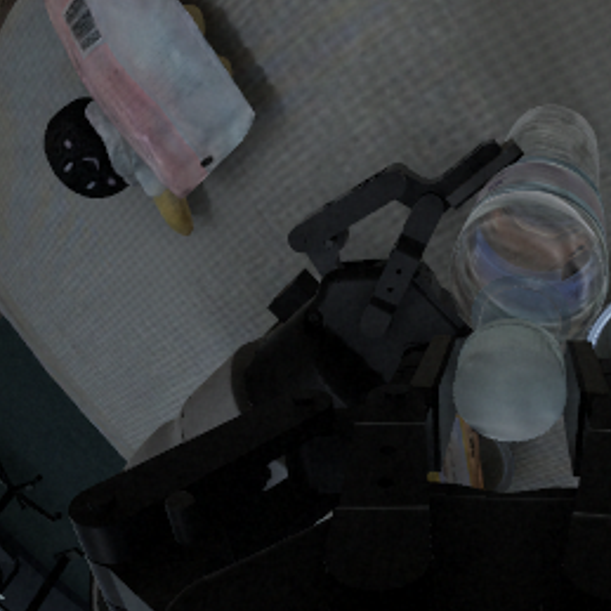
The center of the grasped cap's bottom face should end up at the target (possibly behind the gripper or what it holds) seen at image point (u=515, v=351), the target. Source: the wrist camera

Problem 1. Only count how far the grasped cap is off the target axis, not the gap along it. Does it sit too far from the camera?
Yes.

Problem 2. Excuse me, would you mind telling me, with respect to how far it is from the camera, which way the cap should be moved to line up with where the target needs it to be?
Nearer the camera

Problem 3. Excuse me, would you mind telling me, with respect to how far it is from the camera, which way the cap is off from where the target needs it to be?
Too far from the camera

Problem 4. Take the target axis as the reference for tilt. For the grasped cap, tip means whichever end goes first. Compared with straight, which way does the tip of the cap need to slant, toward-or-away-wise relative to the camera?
Toward the camera
